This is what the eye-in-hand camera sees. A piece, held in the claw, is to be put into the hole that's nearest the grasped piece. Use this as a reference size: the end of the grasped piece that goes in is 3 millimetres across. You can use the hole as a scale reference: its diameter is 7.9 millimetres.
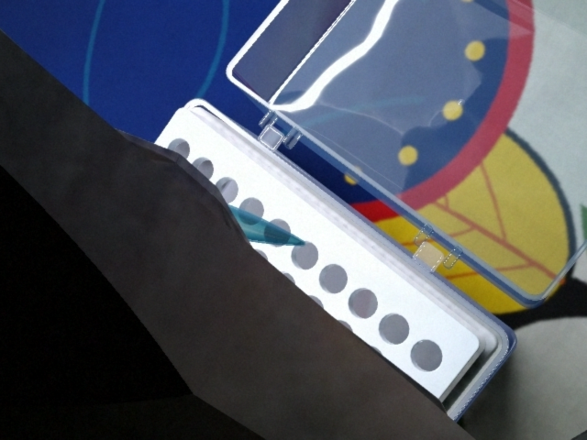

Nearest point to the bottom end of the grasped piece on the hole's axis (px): (301, 254)

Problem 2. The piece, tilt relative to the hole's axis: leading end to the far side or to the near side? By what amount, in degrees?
0°
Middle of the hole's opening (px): (304, 255)
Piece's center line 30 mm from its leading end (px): (256, 229)
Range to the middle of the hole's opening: 19.3 cm
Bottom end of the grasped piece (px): (303, 243)
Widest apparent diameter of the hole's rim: 29 px
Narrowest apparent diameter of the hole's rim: 27 px
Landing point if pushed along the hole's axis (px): (306, 244)
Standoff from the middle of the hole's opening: 2 mm
